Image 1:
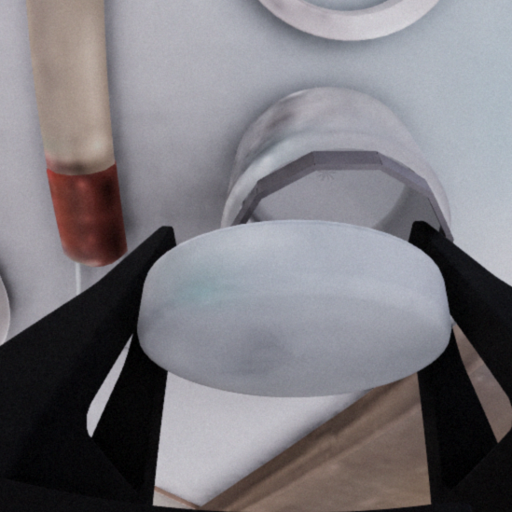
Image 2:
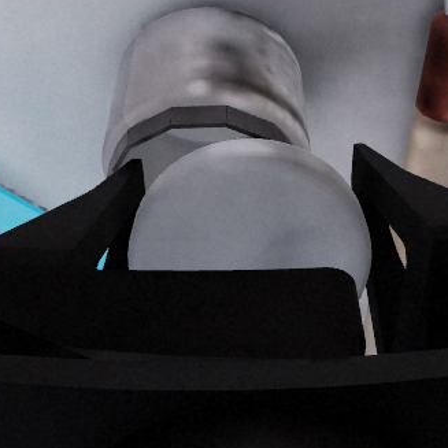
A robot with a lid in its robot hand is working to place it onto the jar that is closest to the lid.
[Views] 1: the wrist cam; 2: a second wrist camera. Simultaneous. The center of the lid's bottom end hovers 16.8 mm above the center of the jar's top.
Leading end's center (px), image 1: (294, 309)
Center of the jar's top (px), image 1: (342, 266)
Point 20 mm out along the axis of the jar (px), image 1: (351, 326)
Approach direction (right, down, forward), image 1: [0.01, -0.49, 0.87]
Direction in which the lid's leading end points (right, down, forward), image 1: [0.01, -0.78, 0.63]
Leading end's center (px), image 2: (249, 246)
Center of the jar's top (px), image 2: (205, 195)
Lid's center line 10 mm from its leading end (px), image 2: (250, 265)
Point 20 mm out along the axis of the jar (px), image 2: (204, 252)
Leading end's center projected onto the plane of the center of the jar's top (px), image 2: (248, 199)
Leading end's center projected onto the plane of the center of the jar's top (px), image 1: (293, 260)
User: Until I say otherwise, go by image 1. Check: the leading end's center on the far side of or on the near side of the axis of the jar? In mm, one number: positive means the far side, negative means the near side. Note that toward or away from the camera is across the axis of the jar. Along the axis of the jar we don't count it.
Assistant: -3.3
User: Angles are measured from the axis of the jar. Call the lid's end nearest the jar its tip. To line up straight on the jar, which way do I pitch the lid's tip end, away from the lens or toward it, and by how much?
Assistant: Away from the lens, 21.6°
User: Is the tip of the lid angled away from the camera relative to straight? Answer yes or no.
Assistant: no
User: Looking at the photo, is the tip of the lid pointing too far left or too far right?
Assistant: It's pointing too far right.
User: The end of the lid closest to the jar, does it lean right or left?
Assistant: It leans right.
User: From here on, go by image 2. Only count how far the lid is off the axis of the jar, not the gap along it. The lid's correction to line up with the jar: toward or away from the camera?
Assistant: Toward
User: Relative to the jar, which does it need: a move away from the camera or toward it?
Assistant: toward
